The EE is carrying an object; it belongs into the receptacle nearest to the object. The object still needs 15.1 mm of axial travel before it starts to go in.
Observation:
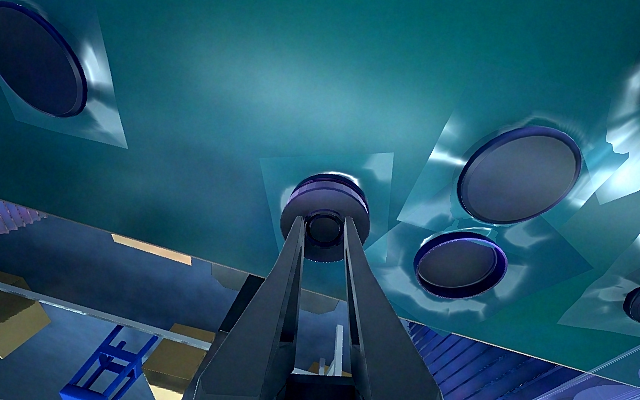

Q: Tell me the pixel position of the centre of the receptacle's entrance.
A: (326,216)

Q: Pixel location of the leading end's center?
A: (325,218)

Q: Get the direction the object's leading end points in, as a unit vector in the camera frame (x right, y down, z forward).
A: [0.04, -0.45, 0.89]

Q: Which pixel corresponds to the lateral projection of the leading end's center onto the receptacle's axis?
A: (324,228)

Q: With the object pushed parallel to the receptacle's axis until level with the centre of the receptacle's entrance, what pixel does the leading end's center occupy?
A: (327,207)

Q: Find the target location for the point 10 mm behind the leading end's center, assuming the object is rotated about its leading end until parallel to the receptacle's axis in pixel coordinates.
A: (323,227)

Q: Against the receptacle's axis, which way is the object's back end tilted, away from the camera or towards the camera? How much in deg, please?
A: 1.3° towards

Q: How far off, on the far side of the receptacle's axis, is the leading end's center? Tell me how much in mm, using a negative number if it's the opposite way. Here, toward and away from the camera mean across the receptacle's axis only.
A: -7.6

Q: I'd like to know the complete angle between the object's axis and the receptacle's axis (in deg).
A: 4.9
